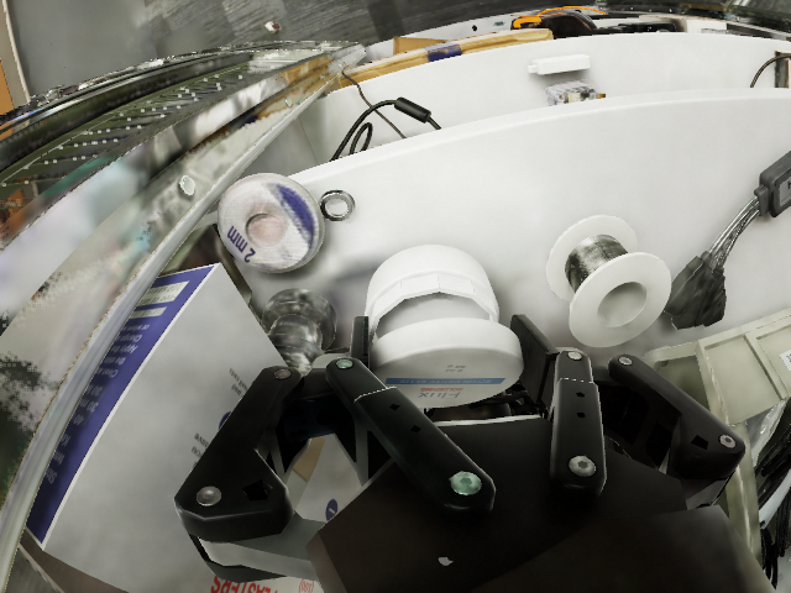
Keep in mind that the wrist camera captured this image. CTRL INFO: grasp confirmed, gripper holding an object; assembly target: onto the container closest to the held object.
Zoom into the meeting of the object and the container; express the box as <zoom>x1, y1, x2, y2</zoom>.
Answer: <zoom>340, 230, 580, 470</zoom>
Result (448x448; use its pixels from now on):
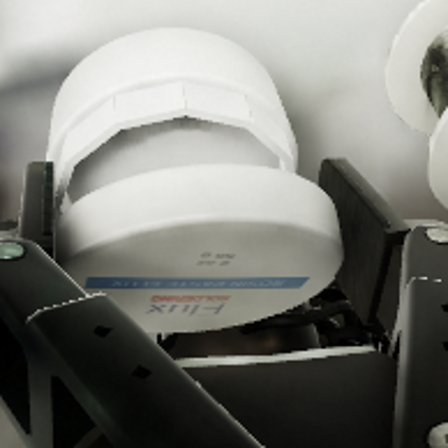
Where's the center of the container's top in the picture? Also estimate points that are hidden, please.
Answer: (177, 207)
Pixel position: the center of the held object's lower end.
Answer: (192, 235)
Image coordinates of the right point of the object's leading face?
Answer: (333, 217)
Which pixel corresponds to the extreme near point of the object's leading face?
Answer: (183, 161)
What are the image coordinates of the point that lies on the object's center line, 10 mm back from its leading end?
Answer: (197, 277)
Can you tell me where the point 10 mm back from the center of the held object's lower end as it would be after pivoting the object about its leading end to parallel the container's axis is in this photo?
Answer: (197, 270)
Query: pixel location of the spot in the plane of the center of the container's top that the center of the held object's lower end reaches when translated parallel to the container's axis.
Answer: (189, 206)
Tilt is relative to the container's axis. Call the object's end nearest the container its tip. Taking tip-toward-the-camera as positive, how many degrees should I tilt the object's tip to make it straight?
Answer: -16 degrees
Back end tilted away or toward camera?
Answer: away
